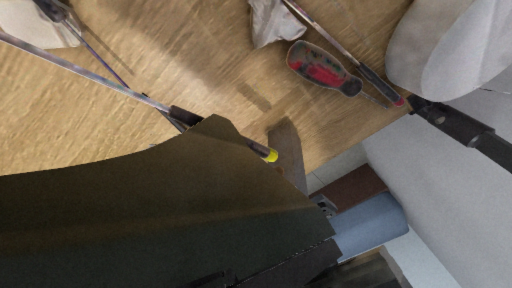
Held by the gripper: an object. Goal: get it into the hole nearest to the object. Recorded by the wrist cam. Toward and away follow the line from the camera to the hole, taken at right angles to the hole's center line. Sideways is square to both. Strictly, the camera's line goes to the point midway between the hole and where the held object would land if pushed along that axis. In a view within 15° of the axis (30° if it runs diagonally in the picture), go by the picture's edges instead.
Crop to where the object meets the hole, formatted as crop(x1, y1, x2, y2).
crop(220, 100, 320, 200)
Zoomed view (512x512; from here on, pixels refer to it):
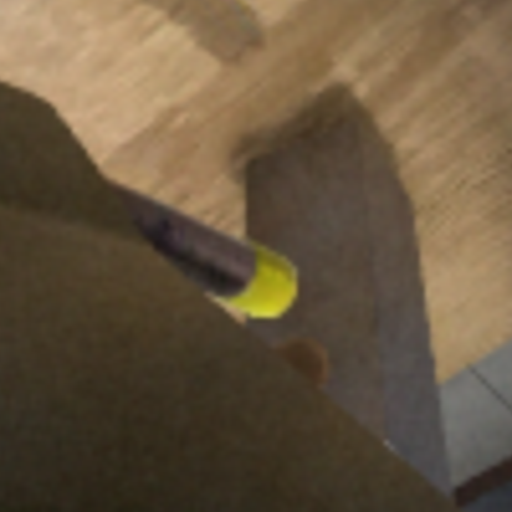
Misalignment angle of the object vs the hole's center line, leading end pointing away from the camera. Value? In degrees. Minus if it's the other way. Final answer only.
2
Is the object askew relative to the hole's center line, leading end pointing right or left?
right
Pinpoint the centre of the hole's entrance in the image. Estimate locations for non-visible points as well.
(292, 373)
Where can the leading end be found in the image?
(276, 289)
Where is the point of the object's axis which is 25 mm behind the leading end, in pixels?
(168, 241)
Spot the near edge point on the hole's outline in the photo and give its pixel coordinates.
(311, 393)
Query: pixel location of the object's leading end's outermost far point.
(259, 273)
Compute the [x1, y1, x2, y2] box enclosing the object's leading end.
[253, 259, 301, 319]
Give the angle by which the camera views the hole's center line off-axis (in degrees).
38°
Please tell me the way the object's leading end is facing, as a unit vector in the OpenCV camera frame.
[0.68, 0.32, 0.66]
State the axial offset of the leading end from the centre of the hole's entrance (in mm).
18.0 mm
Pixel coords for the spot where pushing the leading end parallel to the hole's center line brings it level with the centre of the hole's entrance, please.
(325, 341)
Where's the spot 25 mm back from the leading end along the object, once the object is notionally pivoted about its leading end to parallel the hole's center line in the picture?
(194, 202)
